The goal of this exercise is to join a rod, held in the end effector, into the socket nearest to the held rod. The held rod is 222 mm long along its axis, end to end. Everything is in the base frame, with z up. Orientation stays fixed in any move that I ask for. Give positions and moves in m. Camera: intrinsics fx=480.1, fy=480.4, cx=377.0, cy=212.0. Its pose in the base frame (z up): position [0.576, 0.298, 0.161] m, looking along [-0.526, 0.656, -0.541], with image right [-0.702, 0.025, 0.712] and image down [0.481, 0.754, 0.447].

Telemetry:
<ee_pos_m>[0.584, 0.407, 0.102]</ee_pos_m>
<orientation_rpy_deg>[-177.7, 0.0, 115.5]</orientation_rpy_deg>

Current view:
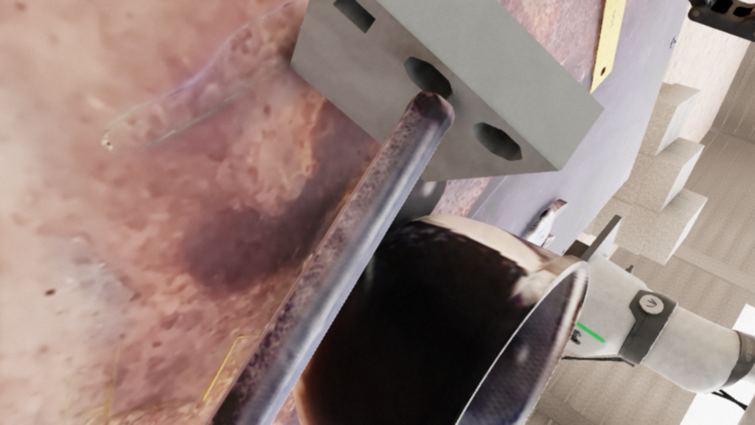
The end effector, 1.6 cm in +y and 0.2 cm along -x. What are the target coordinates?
[0.582, 0.423, 0.102]
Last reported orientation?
[-177.7, 0.0, 115.5]
